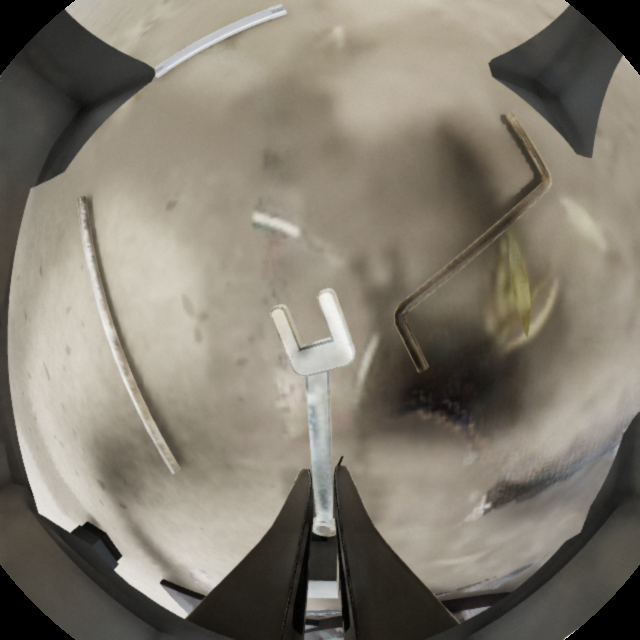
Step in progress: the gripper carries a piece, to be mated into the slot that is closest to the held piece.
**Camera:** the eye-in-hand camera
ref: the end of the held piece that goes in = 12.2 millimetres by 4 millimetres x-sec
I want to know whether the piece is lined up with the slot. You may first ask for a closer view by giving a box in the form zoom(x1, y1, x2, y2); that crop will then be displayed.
zoom(270, 460, 370, 560)
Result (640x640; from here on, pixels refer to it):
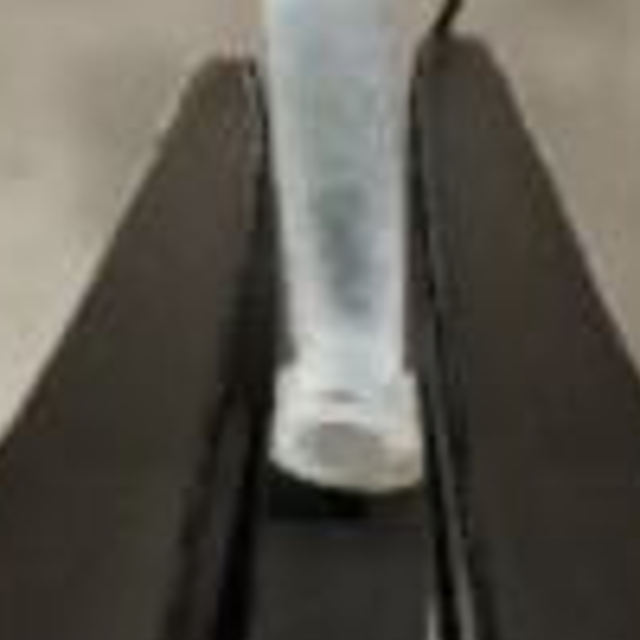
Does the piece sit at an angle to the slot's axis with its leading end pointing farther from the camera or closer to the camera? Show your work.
If it were straight, the piece would be seen about 28° from end-on
It's seen about 31° from end-on
Its tail end leans 31 - 28 = 3° farther from the camera, so its leading end points closer to the camera
Answer: closer
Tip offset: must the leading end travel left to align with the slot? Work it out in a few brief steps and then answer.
Leading end at [352, 467], slot at [275, 491]
Gap along the axis ≈ 3.7 mm
Pushed straight in, it lands at [355, 488]
Its miss has a component of 79.4 px right
Scale that way ≈ 13.68 px/mm
Offset = 79.4 / 13.68 = 5.8 mm
Answer: yes
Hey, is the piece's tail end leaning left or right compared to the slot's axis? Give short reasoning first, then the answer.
Leading end at [352, 467]
50 mm back along its center line: [328, 9]
If it were straight, that would be at [298, 46]
The difference has a component of 36.2 px right
At about 18.58 px/mm, that's 36.2 / 18.58 = 1.9 mm
Its tail end leans asin(1.9 / 50) = 2° that way, so its leading end points left
Answer: right
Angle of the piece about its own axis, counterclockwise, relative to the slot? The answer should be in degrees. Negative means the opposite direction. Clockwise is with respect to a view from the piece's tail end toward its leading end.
-7
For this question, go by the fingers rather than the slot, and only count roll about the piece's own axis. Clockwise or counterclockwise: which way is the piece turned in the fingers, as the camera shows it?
clockwise
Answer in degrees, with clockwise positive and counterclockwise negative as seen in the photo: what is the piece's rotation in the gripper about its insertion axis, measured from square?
+9°
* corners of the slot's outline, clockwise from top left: [188, 459], [368, 464], [365, 522], [181, 516]
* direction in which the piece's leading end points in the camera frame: [0.04, 0.96, 0.26]
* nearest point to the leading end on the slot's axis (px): [271, 470]
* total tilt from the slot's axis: 4 deg
